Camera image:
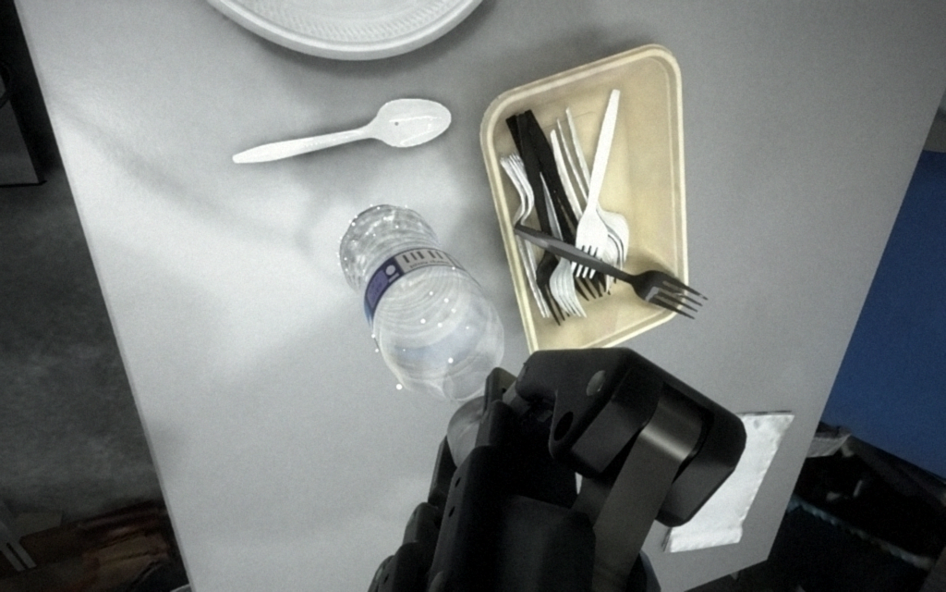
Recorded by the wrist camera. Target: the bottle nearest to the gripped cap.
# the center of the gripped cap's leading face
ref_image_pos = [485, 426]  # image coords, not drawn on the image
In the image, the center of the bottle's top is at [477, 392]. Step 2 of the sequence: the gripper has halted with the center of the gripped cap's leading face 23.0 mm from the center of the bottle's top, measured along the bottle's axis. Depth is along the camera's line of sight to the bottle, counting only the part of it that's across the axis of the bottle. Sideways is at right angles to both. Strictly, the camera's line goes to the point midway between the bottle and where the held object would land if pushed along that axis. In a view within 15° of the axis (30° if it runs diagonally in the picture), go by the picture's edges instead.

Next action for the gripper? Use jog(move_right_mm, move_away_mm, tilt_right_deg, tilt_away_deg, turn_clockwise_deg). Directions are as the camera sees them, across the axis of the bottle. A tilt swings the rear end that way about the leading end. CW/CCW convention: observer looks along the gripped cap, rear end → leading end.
jog(4.3, 3.8, 6, 3, 0)
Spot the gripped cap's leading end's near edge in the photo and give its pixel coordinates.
[468, 399]
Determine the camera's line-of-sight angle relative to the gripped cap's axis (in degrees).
41.7
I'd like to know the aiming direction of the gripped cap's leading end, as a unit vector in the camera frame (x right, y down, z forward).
[-0.23, -0.41, 0.88]
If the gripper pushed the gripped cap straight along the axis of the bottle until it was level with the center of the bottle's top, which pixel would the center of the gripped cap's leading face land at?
[465, 391]
